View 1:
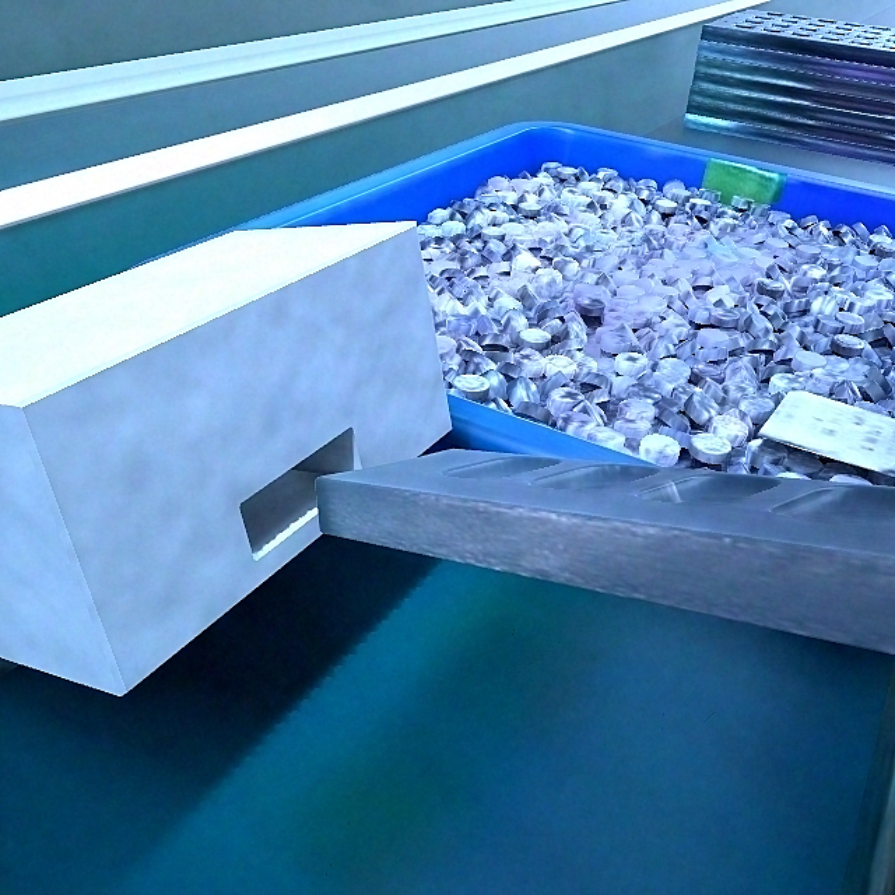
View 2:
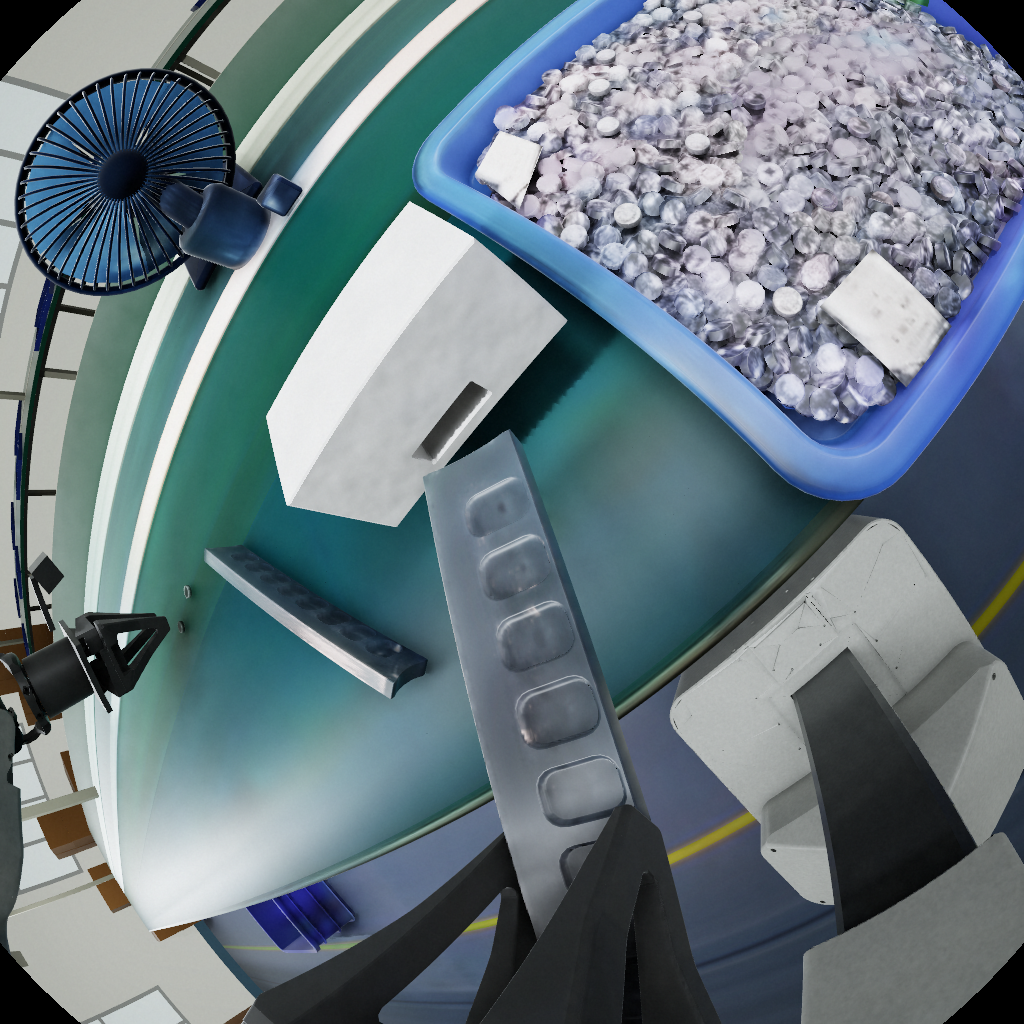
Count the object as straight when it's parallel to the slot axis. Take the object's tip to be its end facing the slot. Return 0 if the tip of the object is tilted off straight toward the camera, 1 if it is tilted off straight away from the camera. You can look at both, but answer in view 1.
1
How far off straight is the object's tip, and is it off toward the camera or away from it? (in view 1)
15°, away from the camera
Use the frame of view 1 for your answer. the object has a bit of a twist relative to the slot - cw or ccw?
cw
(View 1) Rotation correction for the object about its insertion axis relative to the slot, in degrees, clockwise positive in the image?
-15
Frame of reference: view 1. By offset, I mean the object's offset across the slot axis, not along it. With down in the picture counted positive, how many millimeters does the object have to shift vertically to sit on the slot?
2 mm
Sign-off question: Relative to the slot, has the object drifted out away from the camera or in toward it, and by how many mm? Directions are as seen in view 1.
In toward the camera, 2 mm
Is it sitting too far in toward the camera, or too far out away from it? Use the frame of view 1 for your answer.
Too far in toward the camera
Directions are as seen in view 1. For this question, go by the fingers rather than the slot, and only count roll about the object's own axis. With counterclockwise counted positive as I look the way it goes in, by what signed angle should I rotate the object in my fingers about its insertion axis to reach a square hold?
16°
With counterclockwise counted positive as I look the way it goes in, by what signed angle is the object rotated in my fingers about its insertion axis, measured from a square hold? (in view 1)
-16°
